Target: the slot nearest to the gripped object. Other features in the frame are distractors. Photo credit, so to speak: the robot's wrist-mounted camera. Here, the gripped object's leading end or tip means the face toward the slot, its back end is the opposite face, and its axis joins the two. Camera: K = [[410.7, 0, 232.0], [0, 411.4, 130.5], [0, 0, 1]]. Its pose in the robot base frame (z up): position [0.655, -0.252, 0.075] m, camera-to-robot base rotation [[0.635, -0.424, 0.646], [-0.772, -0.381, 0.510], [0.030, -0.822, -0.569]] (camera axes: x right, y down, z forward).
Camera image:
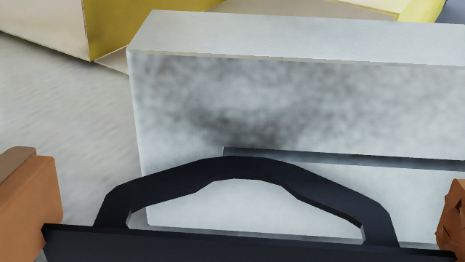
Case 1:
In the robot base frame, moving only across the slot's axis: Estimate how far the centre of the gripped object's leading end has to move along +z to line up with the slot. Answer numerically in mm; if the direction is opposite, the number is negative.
0
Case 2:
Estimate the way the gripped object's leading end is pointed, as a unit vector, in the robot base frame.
[0.81, 0.58, 0.04]
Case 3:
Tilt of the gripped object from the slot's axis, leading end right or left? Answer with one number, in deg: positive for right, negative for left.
1
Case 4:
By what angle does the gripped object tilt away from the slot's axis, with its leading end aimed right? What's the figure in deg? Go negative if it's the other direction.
1
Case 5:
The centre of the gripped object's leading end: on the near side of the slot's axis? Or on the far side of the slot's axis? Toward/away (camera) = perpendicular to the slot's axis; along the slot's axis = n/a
Near side
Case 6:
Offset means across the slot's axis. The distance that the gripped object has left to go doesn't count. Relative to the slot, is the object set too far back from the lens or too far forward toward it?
Too far forward toward the lens, 4 mm.
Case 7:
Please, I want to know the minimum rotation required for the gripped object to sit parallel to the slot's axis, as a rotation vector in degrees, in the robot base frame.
[-1, 2, 0]
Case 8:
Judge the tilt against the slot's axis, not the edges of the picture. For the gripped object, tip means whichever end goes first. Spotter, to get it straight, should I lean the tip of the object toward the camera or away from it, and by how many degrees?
Away from the camera, 2°
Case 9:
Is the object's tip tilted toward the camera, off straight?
Yes.
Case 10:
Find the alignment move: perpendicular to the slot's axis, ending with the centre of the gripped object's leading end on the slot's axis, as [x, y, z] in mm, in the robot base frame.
[12.0, -16.5, 0.3]
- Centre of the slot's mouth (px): (348, 159)
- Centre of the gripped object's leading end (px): (248, 159)
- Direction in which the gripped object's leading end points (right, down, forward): [0.07, -0.60, 0.80]
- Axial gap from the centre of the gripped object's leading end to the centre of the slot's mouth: 2 mm
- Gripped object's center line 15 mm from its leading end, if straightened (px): (245, 213)
